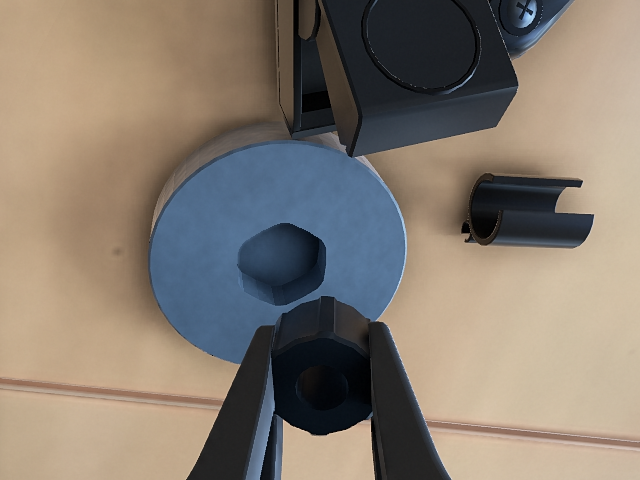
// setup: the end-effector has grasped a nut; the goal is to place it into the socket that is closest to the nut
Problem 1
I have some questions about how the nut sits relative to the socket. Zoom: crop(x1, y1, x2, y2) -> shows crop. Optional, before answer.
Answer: crop(140, 140, 440, 440)
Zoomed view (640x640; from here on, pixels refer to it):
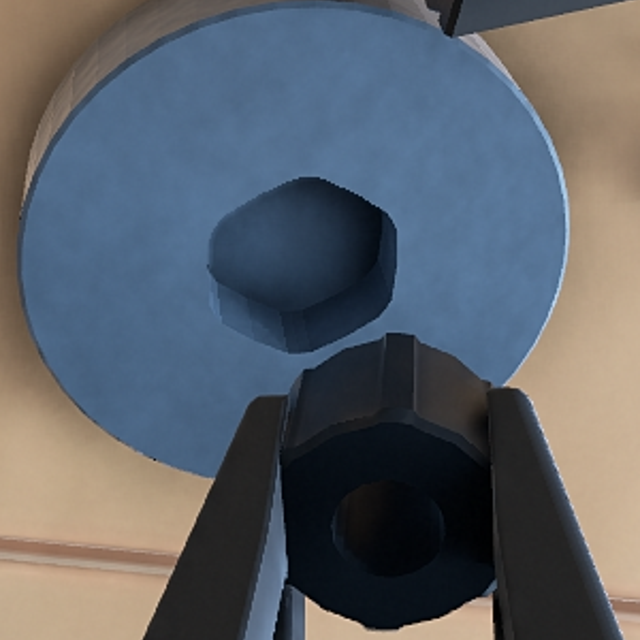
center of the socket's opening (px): (303, 268)
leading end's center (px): (393, 431)
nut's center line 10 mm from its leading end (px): (390, 490)
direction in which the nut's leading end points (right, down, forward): [0.03, -0.35, 0.94]
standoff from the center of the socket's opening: 30.9 mm
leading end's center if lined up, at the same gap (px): (343, 433)
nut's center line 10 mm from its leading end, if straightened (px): (414, 501)
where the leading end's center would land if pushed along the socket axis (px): (344, 268)
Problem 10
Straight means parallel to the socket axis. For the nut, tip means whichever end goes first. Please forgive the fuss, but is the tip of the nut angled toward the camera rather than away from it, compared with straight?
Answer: No
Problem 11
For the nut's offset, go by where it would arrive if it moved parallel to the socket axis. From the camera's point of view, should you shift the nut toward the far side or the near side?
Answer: The near side
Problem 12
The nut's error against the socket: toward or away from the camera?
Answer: Away
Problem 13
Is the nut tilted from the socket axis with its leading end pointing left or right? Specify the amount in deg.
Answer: 10 deg right
